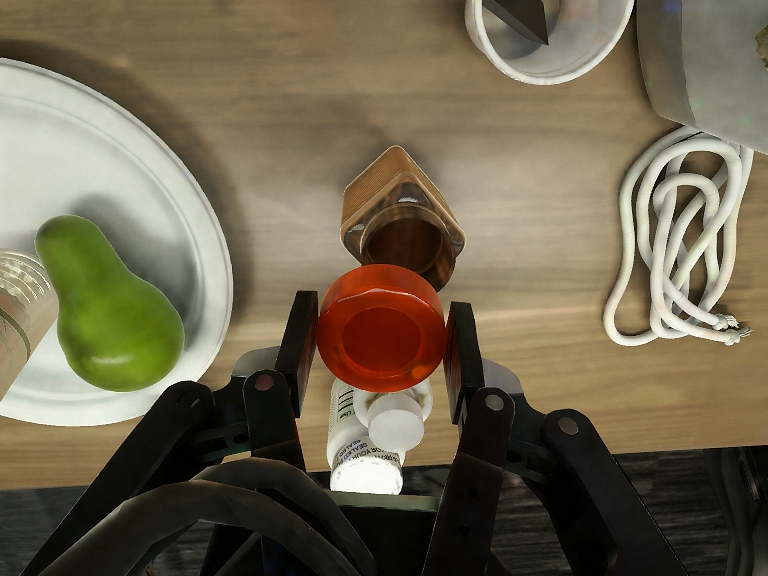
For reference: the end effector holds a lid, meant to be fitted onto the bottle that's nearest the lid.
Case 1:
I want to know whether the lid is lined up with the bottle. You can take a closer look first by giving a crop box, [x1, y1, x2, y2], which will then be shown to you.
[240, 210, 500, 470]
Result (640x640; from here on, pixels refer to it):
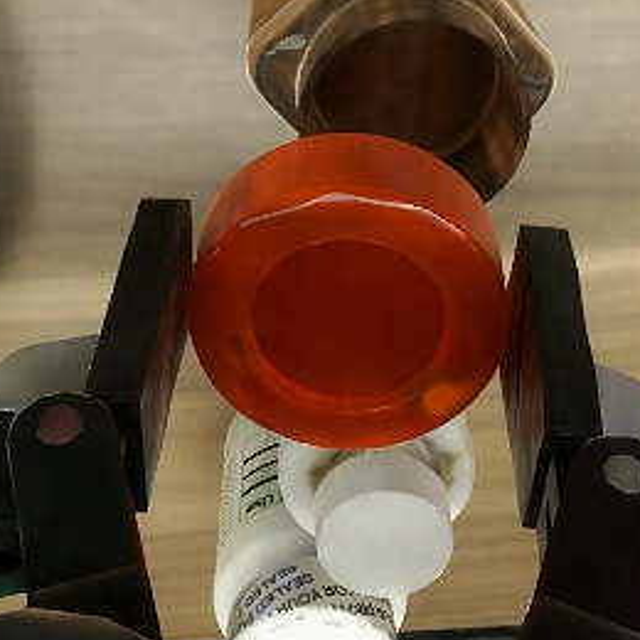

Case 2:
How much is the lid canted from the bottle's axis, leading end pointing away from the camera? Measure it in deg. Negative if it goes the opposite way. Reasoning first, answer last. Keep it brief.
If it were straight, the lid would be seen about 29° from end-on
It's seen about 33° from end-on
Its back end leans 33 - 29 = 4° away from the camera, so its leading end points toward the camera
So: -4

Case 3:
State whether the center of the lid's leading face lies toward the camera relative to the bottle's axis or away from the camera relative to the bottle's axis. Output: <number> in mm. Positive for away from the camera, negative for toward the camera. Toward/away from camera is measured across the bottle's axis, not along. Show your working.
Leading end at (349, 268), bottle at (415, 124)
Gap along the axis ≈ 23.0 mm
Pushed straight on, it lands at (344, 199)
Its miss has a component of 63.9 px away from the camera
Scale that way ≈ 5.68 px/mm
Offset = 63.9 / 5.68 = 11.2 mm
So: 11.2

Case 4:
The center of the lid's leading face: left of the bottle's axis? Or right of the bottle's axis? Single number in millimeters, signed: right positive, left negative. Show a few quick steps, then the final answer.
Leading end at (349, 268), bottle at (415, 124)
Gap along the axis ≈ 23.0 mm
Pushed straight on, it lands at (344, 199)
Its miss has a component of 81.6 px left
Scale that way ≈ 6.24 px/mm
Offset = 81.6 / 6.24 = 13.1 mm
So: -13.1
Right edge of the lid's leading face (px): (502, 250)
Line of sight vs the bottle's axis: 23 degrees
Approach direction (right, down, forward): [-0.04, -0.43, 0.90]
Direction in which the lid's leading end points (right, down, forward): [0.01, -0.48, 0.87]
